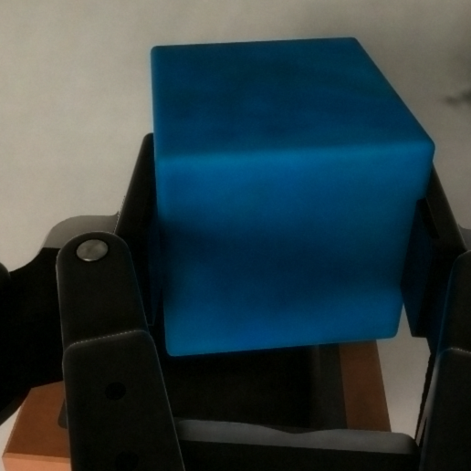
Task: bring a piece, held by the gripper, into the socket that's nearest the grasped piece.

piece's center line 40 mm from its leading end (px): x=271, y=127
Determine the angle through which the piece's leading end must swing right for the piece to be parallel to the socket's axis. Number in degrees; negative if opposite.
-1
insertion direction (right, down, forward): [-0.01, 0.85, 0.52]
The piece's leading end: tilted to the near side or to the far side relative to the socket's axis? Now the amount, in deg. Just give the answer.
near side, 1°
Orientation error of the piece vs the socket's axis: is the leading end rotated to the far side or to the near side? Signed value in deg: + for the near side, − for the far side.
+1
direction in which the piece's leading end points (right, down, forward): [0.01, 0.86, 0.51]
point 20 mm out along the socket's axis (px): x=213, y=266
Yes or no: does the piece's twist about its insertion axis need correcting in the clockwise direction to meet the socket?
Yes
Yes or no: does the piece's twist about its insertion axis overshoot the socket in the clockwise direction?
No
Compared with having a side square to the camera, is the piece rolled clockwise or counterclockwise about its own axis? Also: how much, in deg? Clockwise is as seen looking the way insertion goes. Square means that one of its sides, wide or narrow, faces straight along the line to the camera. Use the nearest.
counterclockwise, 12°
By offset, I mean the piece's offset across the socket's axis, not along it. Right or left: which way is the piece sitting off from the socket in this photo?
right
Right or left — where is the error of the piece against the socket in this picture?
Right
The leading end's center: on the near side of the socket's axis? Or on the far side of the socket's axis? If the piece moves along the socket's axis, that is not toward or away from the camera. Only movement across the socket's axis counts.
far side
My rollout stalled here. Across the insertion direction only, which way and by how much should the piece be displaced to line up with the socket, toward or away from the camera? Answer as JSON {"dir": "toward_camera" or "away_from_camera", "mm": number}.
{"dir": "toward_camera", "mm": 4}
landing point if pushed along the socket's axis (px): x=261, y=316
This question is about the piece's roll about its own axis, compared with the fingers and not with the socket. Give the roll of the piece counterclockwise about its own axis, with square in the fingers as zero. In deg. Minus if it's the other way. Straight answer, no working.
+10
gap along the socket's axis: 17 mm
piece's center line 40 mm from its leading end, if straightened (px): x=274, y=129
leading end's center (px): x=264, y=269
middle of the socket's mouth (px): x=212, y=325
